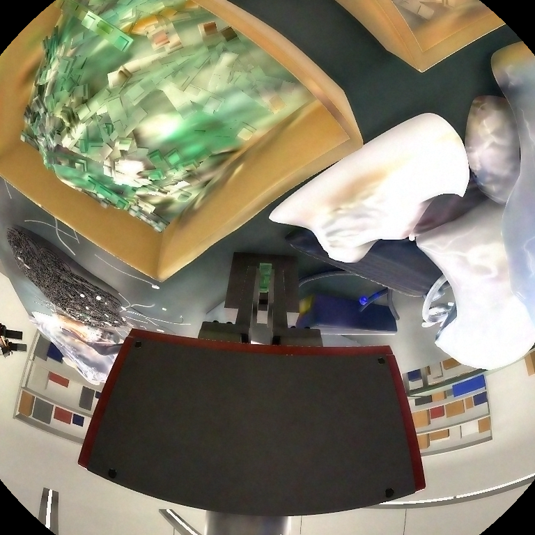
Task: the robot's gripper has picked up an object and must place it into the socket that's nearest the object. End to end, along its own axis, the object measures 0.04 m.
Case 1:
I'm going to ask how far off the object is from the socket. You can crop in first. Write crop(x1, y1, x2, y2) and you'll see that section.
crop(200, 250, 300, 350)
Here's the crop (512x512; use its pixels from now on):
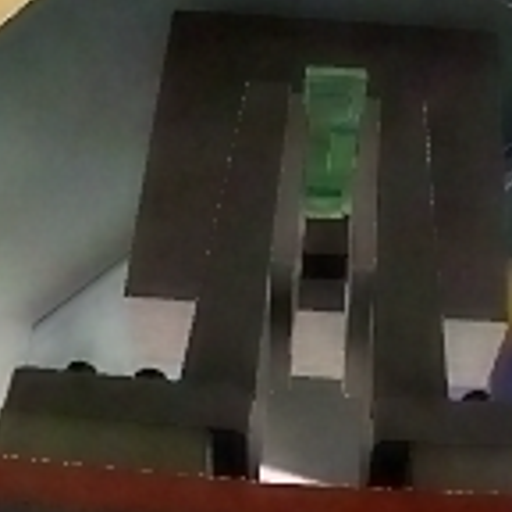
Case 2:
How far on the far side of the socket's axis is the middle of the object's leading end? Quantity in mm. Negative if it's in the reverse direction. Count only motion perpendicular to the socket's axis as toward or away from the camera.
-1.7
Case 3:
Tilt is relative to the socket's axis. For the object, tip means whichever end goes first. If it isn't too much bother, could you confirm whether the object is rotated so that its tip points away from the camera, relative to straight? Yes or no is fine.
Yes
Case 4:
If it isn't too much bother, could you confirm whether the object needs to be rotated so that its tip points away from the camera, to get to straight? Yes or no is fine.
No
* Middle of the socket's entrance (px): (324, 266)
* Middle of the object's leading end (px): (327, 213)
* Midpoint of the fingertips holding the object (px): (331, 161)
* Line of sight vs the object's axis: 29°
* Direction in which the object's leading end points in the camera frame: [-0.04, 0.57, 0.82]
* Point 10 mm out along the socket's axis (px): (326, 238)
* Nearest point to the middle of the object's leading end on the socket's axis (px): (329, 204)
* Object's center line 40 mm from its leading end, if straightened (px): (338, 63)
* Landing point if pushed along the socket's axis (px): (323, 274)
